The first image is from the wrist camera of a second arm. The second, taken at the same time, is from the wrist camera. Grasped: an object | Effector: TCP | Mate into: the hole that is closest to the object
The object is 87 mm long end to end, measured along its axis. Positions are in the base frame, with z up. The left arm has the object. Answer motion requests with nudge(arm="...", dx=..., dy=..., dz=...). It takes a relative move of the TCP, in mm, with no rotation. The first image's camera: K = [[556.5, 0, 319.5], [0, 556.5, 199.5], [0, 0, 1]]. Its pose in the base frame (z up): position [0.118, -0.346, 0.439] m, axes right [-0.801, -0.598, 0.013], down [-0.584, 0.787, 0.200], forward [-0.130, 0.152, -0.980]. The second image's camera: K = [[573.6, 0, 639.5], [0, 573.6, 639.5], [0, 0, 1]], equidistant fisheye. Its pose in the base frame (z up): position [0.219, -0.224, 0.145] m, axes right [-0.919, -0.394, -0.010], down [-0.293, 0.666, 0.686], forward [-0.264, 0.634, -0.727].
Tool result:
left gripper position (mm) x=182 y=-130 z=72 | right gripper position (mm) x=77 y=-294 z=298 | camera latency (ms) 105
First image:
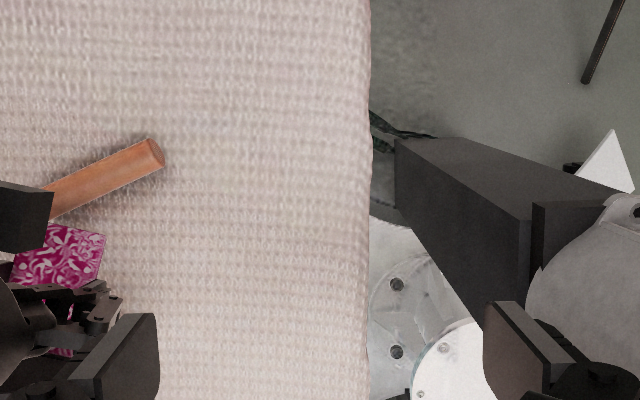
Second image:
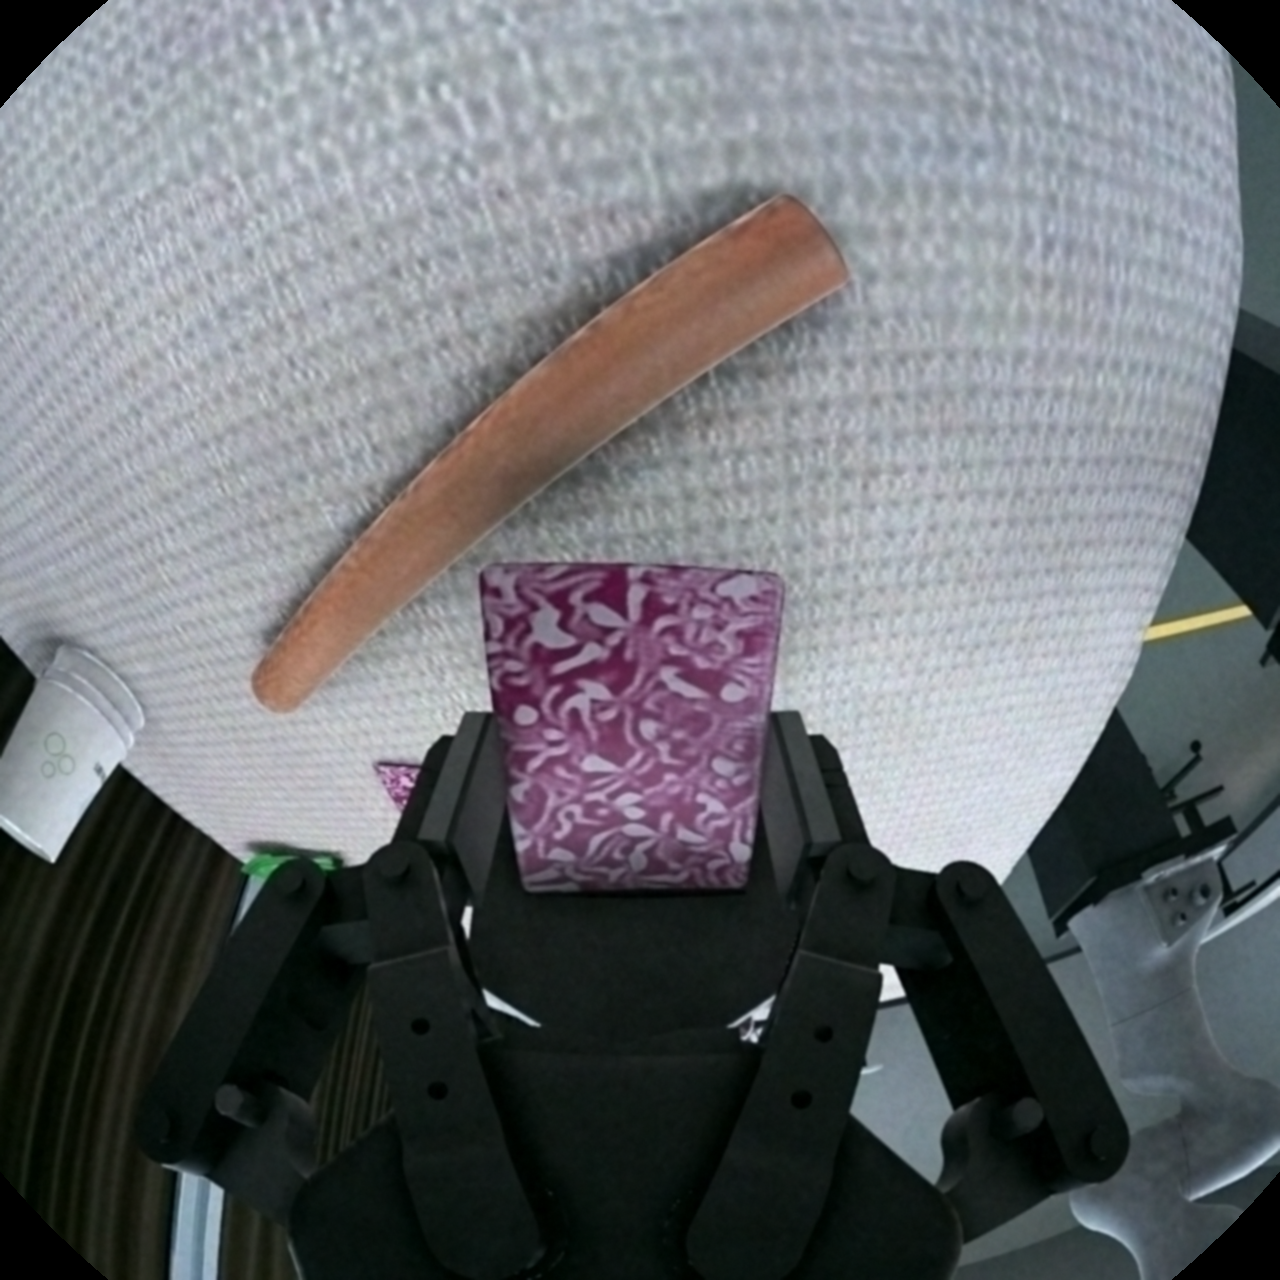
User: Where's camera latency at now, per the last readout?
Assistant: 105 ms
